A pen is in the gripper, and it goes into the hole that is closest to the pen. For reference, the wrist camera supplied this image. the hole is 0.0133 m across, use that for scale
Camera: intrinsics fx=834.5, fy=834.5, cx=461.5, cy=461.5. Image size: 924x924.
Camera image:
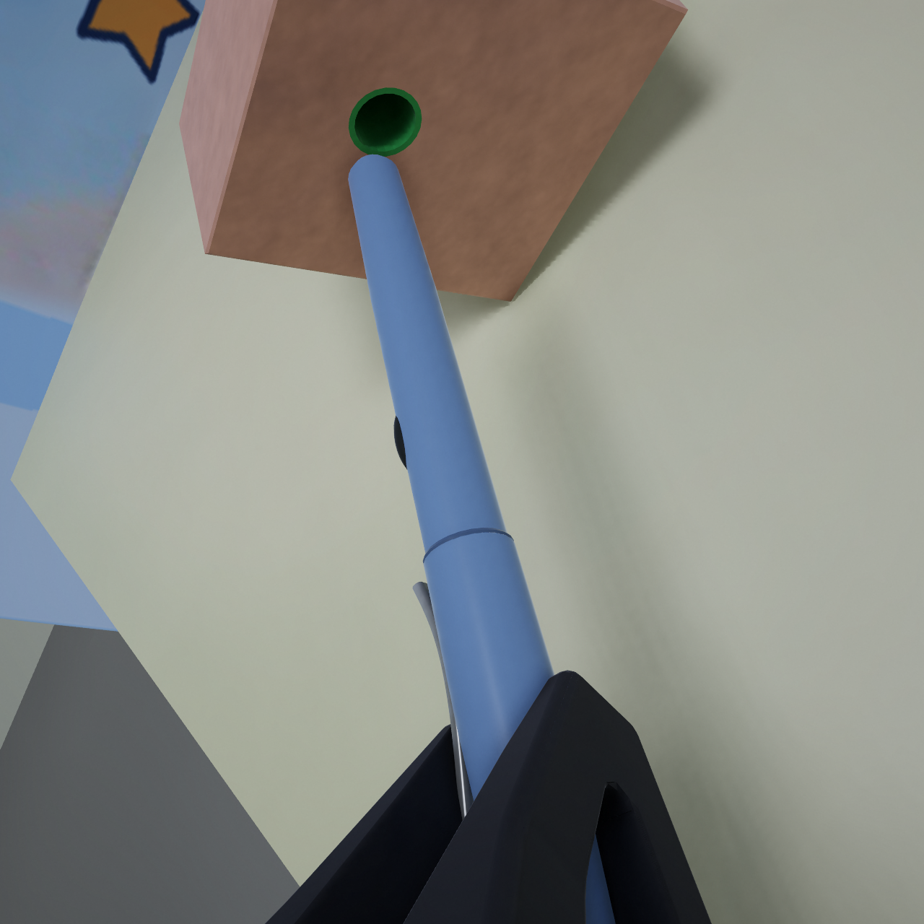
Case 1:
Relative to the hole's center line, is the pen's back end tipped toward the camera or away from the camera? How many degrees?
1 deg away
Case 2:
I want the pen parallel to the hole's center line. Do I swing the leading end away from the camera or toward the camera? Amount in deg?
1 deg away
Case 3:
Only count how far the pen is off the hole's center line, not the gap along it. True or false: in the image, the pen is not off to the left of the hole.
False
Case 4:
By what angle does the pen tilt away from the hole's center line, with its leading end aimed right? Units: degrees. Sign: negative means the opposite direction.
5
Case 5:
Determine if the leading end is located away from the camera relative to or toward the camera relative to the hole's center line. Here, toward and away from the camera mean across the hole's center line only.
toward
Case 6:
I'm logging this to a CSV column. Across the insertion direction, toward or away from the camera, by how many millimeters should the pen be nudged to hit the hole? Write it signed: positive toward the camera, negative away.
-5
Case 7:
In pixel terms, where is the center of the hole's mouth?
(385, 123)
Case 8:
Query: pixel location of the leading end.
(372, 170)
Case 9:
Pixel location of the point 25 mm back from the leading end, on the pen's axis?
(394, 259)
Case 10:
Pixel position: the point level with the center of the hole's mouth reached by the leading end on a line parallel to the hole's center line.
(350, 117)
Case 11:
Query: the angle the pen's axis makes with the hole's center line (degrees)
5
